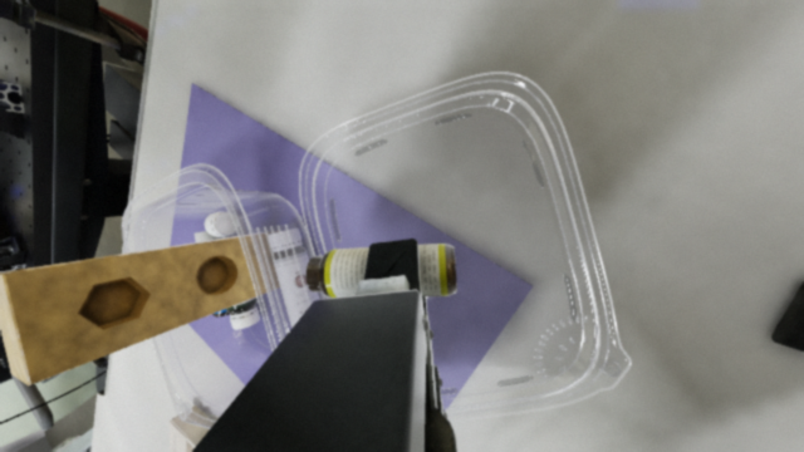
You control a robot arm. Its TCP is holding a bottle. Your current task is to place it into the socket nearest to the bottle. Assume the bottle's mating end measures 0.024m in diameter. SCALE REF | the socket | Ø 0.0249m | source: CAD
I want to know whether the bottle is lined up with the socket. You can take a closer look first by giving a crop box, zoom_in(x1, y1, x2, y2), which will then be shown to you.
zoom_in(140, 0, 580, 440)
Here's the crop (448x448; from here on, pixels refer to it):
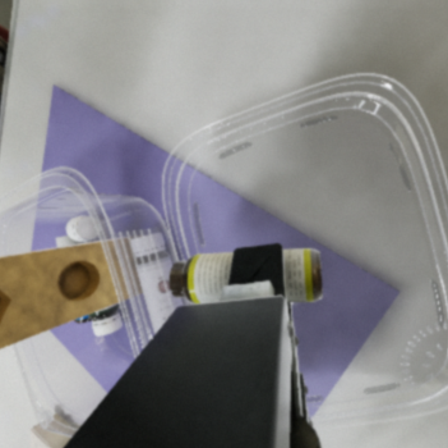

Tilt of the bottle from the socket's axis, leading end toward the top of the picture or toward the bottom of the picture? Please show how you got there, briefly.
Leading end at (179, 279)
50 mm back along its center line: (277, 275)
If it were straight, that would be at (268, 279)
The difference has a component of 3.4 px toward the top of the picture
At about 2.29 px/mm, that's 3.4 / 2.29 = 1.5 mm
Its rear end leans asin(1.5 / 50) = 2° that way, so its leading end points toward the bottom of the picture
Final answer: down

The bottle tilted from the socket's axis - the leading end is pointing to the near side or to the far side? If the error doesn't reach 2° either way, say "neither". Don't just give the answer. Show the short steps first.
If it were straight, the bottle would be seen about 46° from end-on
It's seen about 61° from end-on
Its rear end leans 61 - 46 = 15° to the far side, so its leading end points to the near side
Final answer: near side

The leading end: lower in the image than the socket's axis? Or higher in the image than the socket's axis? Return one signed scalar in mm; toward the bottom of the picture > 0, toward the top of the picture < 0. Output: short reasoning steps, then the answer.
Leading end at (179, 279), socket at (80, 280)
Gap along the axis ≈ 84.1 mm
Pushed straight in, it lands at (80, 279)
Its miss has a component of 0.6 px toward the top of the picture
Scale that way ≈ 1.61 px/mm
Offset = 0.6 / 1.61 = 0.4 mm
Final answer: -0.4

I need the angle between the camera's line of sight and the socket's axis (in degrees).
29

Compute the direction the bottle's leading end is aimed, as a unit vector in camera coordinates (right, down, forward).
[-0.98, 0.07, 0.18]
